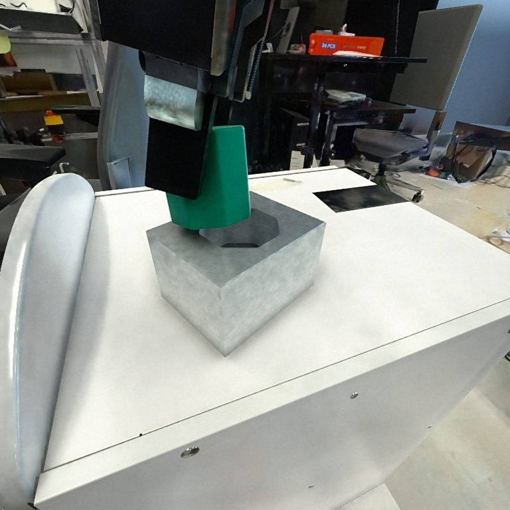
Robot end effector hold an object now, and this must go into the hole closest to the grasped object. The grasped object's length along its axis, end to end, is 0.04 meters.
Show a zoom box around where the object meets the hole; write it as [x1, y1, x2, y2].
[110, 130, 320, 340]
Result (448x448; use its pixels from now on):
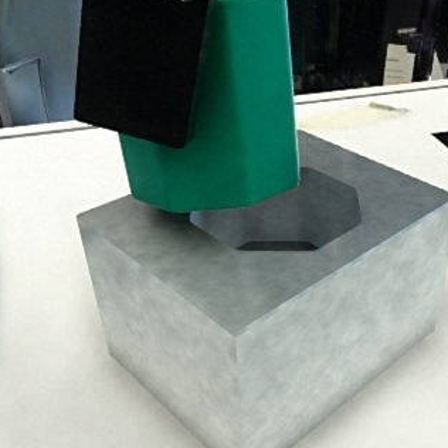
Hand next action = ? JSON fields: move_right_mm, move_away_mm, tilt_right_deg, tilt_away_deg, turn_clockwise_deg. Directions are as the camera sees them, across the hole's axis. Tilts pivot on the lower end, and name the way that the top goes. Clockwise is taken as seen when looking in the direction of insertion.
{"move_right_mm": 13.6, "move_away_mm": -1.8, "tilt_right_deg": 4, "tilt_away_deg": -9, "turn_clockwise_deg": 0}
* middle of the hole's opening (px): (276, 204)
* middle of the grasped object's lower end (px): (218, 182)
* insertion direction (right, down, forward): [-0.02, 0.81, 0.59]
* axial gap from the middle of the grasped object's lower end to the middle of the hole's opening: 5.3 mm
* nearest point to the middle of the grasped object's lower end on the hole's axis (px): (276, 184)
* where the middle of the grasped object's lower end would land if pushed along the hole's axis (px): (220, 202)
